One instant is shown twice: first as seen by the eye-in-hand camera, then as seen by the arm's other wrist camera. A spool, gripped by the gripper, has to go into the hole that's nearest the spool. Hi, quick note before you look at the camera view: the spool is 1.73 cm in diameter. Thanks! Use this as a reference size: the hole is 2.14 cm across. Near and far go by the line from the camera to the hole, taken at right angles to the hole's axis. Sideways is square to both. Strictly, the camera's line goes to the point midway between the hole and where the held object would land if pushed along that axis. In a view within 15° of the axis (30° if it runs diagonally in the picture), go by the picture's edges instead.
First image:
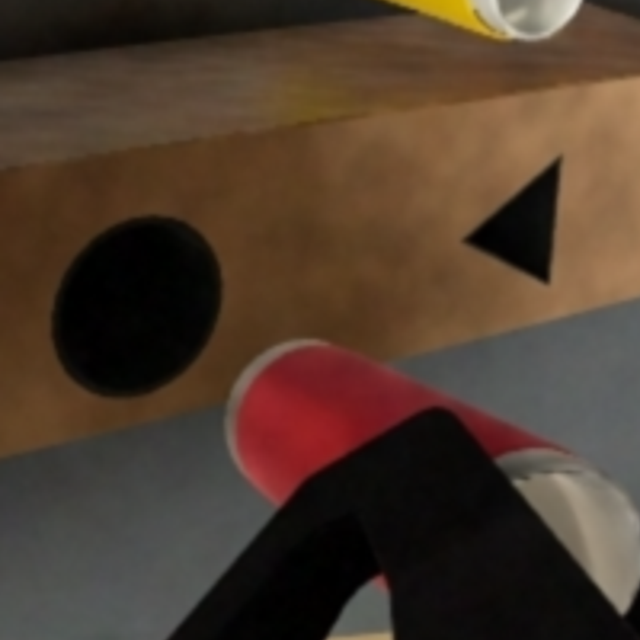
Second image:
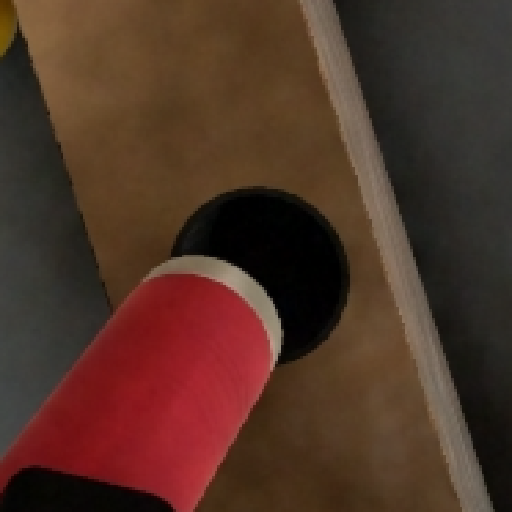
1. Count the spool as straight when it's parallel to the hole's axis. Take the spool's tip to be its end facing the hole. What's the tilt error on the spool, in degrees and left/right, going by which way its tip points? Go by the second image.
9° right
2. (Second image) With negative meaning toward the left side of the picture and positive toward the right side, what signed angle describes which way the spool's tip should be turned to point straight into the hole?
-9°
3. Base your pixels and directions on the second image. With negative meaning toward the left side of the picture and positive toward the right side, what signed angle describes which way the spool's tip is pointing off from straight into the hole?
+9°
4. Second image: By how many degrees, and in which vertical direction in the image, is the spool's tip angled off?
18° up
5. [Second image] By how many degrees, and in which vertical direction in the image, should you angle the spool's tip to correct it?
18° down
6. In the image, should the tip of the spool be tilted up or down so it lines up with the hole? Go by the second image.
down
